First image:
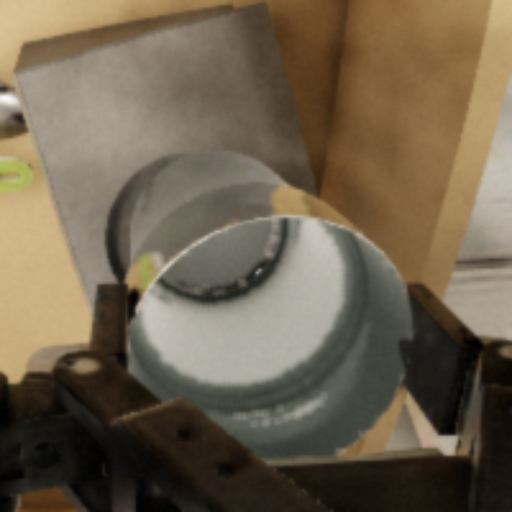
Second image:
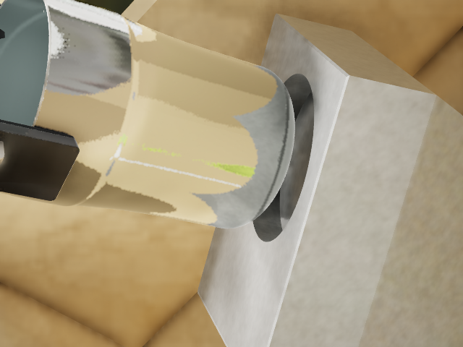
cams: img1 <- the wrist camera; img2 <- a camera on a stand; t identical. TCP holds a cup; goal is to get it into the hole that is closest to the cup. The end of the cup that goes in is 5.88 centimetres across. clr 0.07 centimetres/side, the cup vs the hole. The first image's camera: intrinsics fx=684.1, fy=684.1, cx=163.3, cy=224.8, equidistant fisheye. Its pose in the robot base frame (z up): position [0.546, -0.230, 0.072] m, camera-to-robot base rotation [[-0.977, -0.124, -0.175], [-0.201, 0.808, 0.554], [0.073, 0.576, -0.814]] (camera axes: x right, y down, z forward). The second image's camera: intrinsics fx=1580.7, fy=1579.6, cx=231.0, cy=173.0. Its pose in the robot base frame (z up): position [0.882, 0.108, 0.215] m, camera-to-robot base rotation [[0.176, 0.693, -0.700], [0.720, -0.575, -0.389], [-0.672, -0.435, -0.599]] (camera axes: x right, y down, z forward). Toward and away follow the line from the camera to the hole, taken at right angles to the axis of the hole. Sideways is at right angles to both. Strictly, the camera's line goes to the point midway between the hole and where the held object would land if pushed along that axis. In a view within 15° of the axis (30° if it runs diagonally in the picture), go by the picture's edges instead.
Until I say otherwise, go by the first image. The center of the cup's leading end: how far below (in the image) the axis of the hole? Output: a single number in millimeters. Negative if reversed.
-6.7
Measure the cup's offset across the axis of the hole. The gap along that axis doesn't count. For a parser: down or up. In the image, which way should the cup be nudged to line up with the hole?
down
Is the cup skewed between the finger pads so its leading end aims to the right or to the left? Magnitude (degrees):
left, 0.5 degrees
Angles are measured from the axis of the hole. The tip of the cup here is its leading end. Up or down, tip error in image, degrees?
Up 12.2°
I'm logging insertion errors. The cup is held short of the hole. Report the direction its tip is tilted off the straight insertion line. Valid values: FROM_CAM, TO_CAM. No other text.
FROM_CAM
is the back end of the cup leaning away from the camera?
no
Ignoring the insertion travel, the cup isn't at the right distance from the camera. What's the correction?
Bring it closer to the camera.
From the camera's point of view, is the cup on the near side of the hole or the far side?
The far side.
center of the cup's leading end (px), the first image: x=212, y=227
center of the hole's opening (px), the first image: x=187, y=235
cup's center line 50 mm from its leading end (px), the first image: x=237, y=280
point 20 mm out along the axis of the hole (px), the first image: x=204, y=245
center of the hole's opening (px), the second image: x=281, y=157
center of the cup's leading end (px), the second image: x=257, y=151
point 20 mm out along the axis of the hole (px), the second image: x=227, y=146
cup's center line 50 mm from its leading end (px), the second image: x=133, y=119
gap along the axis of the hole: 6.6 mm
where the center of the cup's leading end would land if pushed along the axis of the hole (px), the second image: x=274, y=155
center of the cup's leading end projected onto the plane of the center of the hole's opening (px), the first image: x=206, y=224
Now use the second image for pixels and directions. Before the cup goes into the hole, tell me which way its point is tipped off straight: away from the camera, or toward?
Away
